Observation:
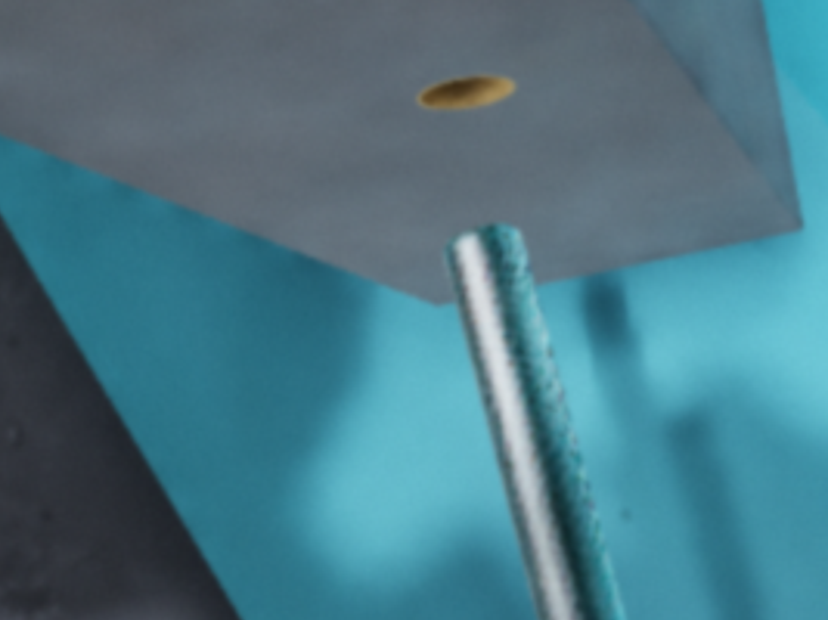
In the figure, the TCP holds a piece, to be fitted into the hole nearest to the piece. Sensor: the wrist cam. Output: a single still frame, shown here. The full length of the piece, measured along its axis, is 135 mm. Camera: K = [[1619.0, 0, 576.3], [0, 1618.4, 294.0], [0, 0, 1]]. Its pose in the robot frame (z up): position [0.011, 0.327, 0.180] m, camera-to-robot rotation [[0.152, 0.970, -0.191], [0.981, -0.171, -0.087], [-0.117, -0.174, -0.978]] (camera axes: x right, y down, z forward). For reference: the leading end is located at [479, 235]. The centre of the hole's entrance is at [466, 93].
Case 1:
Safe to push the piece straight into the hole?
No. Swing the piece's back end 6 deg left, pivoting on its leading end. Move the piece 3 mm away from the camera. Then guide it straight in.
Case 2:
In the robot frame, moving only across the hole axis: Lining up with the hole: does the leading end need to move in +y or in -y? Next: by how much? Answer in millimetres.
0 mm
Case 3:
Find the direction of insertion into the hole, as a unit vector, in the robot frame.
[-1.00, 0.00, 0.00]
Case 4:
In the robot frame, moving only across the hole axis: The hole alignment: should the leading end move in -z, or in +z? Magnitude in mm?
3 mm -z
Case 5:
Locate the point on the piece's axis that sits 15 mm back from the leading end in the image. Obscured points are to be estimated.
[537, 456]
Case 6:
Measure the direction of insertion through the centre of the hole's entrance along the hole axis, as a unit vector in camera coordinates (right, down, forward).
[-0.15, -0.97, 0.19]
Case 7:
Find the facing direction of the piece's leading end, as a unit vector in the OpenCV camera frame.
[-0.26, -0.94, 0.21]
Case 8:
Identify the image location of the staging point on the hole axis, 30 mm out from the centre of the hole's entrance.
[530, 528]
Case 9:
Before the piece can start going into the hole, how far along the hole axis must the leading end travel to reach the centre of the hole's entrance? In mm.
11 mm
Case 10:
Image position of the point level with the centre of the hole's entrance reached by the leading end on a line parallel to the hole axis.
[456, 77]
